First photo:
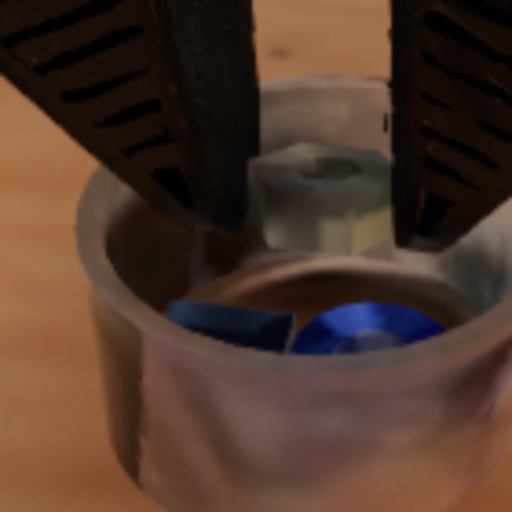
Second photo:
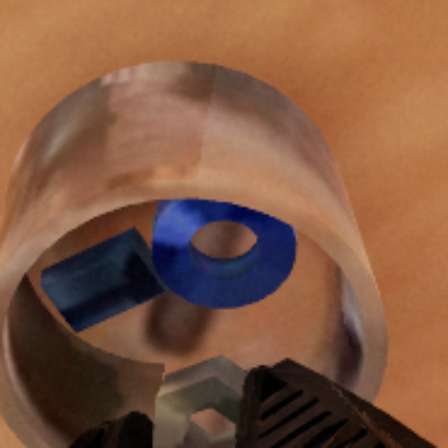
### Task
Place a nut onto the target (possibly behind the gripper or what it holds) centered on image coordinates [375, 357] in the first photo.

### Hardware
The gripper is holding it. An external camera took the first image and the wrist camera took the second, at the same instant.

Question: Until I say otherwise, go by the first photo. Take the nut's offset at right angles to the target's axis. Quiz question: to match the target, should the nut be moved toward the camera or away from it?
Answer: Away from it
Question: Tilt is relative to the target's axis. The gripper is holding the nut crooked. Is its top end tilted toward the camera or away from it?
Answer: away
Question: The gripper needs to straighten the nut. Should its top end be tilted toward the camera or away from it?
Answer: toward
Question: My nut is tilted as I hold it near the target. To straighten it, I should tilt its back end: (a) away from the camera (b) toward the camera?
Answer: b
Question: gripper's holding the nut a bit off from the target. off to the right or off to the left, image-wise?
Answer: to the left
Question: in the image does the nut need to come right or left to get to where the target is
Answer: right
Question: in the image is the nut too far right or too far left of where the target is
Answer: too far left
